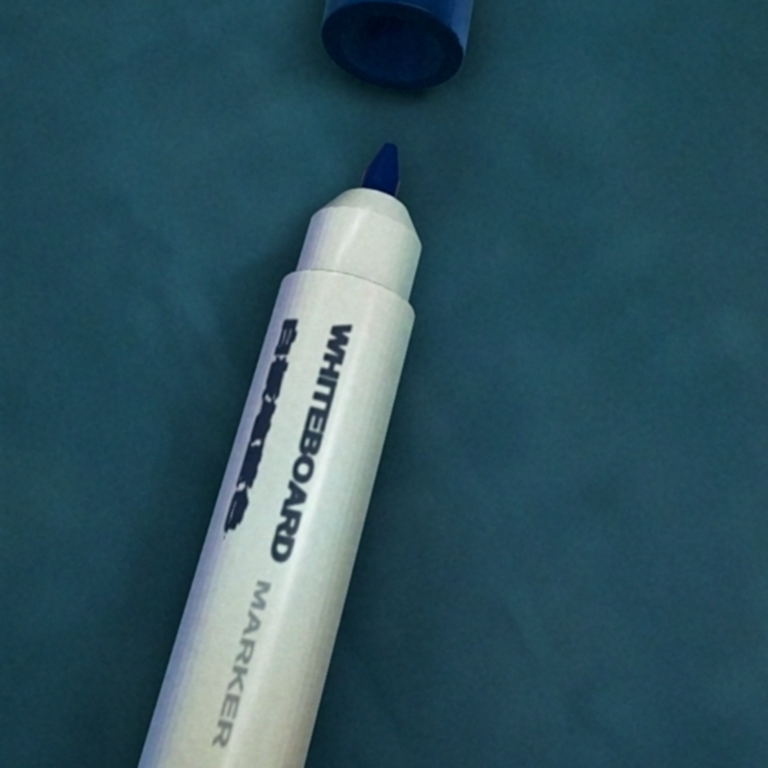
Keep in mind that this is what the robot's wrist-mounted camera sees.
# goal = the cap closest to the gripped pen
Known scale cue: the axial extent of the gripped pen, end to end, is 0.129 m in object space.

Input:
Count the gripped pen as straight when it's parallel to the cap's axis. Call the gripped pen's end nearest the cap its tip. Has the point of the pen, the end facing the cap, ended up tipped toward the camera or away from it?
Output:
Away from it

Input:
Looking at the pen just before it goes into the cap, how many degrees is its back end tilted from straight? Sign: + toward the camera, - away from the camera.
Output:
+3°

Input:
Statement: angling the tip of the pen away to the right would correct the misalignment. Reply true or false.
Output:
false

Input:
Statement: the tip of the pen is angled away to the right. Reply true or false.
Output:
true

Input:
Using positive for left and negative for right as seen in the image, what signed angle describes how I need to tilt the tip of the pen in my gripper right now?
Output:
4°

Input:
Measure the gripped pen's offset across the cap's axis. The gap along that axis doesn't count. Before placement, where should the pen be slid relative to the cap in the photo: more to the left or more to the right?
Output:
It should be slid more to the left.

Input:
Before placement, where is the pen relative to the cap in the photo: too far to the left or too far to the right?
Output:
It's too far to the right.

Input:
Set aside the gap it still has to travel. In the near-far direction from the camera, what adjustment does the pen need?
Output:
Move it farther from the camera.

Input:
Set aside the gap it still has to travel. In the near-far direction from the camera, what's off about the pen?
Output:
It's too near the camera.

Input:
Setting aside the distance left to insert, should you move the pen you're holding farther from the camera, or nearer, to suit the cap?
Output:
Farther
